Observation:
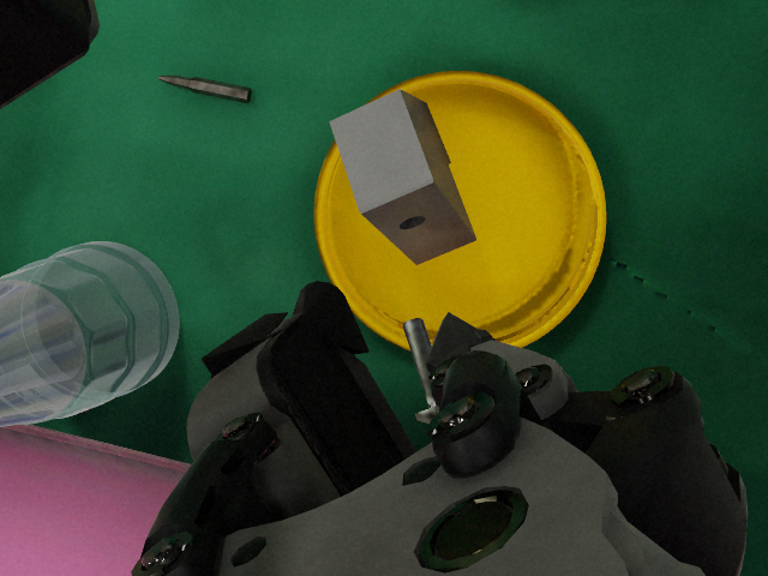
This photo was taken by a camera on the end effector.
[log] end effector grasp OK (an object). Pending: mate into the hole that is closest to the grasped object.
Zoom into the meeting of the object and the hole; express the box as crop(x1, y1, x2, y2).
crop(250, 180, 500, 430)
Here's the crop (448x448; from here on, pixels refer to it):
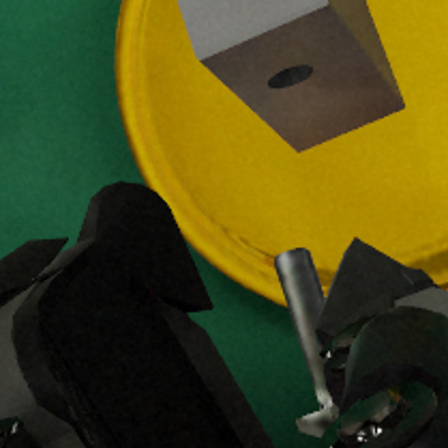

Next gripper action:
Tilt the object's rear end 7 deg closer to the camera, pivoting on its leading end. Move the object 7.4 mm right and 2.6 mm farther from the camera. Then guide it straight in.

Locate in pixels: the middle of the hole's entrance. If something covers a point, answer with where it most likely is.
x=290, y=77

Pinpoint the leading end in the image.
x=289, y=252

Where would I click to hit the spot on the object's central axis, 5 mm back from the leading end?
x=302, y=290

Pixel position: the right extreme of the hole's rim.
x=313, y=68

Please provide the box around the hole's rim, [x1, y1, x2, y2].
[267, 65, 313, 88]

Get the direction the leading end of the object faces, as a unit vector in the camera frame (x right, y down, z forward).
[-0.31, -0.93, 0.19]

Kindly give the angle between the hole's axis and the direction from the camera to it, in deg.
68

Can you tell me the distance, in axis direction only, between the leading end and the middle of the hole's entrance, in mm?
23.1

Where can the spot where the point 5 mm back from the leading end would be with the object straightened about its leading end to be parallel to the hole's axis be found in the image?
x=302, y=289

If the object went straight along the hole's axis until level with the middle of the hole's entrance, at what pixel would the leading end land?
x=234, y=88
